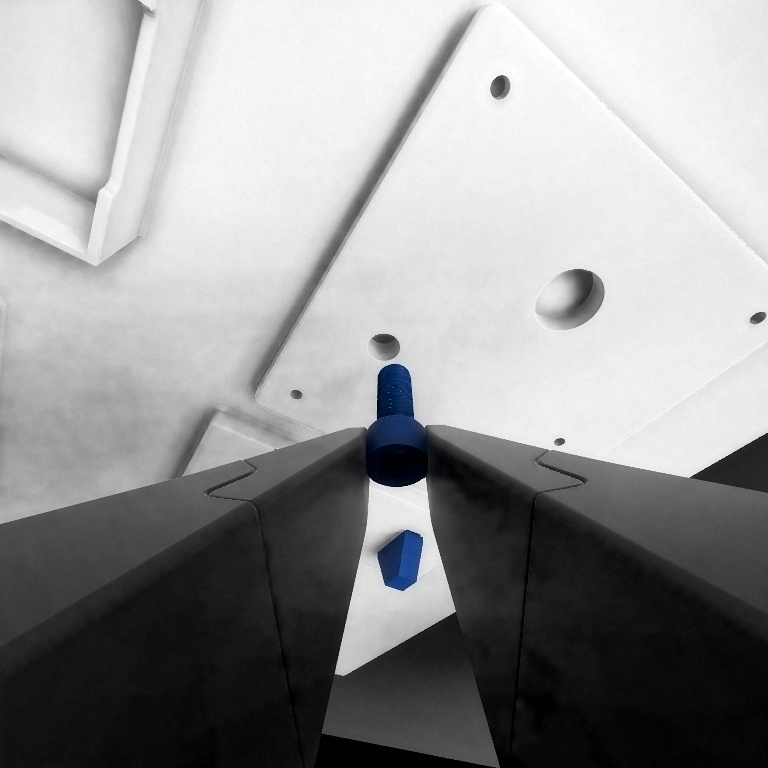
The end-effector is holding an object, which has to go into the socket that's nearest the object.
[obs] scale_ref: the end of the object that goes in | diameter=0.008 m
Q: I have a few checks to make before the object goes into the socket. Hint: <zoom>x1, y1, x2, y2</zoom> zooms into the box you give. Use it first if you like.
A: <zoom>270, 280, 480, 490</zoom>
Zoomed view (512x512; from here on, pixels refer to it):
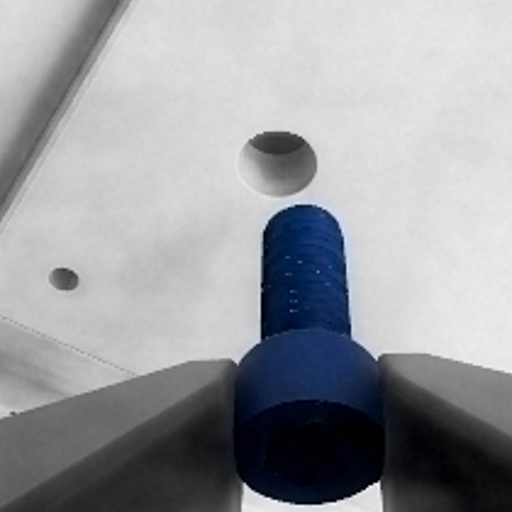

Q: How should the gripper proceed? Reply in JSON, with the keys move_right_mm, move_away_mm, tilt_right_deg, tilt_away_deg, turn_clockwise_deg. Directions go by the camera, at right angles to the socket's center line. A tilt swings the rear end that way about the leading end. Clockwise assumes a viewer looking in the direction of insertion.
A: {"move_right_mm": -2.8, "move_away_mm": 2.7, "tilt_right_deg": 0, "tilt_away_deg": 0, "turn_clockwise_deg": 0}
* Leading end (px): (303, 237)
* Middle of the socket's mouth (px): (276, 165)
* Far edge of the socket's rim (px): (277, 197)
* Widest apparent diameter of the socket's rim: 78 px
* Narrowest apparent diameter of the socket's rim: 65 px
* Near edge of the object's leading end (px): (303, 203)
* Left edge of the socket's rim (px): (237, 165)
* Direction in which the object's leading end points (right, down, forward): [0.00, -0.62, 0.79]
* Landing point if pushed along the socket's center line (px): (301, 145)
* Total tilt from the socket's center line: 1°
